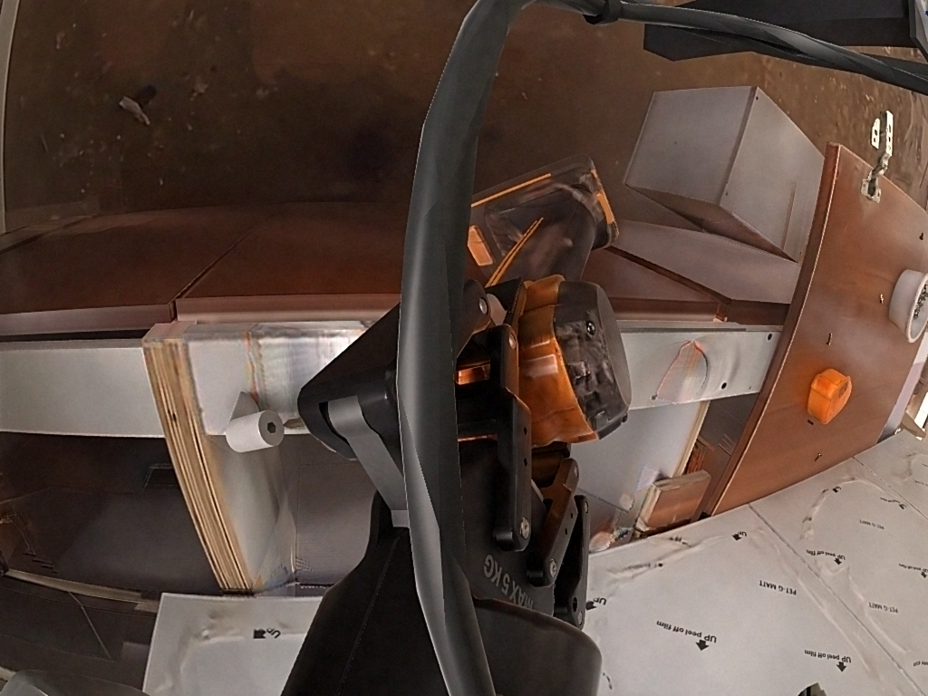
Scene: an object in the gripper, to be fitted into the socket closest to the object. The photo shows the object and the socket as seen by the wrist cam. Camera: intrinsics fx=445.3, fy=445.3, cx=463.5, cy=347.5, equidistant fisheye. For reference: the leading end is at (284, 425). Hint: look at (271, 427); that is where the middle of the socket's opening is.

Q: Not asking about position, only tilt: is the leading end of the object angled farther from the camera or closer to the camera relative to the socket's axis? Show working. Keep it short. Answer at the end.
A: If it were straight, the object would be seen about 45° from end-on
It's seen about 39° from end-on
Its back end leans 45 - 39 = 6° closer to the camera, so its leading end points farther from the camera
Final answer: farther

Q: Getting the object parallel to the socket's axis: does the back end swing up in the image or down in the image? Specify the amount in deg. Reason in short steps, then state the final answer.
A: Leading end at (284, 425)
50 mm back along its center line: (340, 412)
If it were straight, that would be at (346, 410)
The difference has a component of 0.9 px down in the image
At about 1.85 px/mm, that's 0.9 / 1.85 = 0.5 mm
Its back end leans asin(0.5 / 50) = 1° that way, so its leading end points up in the image
Final answer: up, 1 deg

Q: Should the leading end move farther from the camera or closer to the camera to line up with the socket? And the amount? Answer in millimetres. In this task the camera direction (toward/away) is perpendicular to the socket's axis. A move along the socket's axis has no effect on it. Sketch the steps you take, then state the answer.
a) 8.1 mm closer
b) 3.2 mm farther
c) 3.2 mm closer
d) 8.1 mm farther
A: Leading end at (284, 425), socket at (271, 427)
Gap along the axis ≈ 3.0 mm
Pushed straight in, it lands at (280, 425)
Its miss has a component of 9.3 px farther from the camera
Scale that way ≈ 1.15 px/mm
Offset = 9.3 / 1.15 = 8.1 mm
Final answer: a

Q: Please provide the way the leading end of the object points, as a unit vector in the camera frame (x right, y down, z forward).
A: [-0.86, 0.25, 0.44]
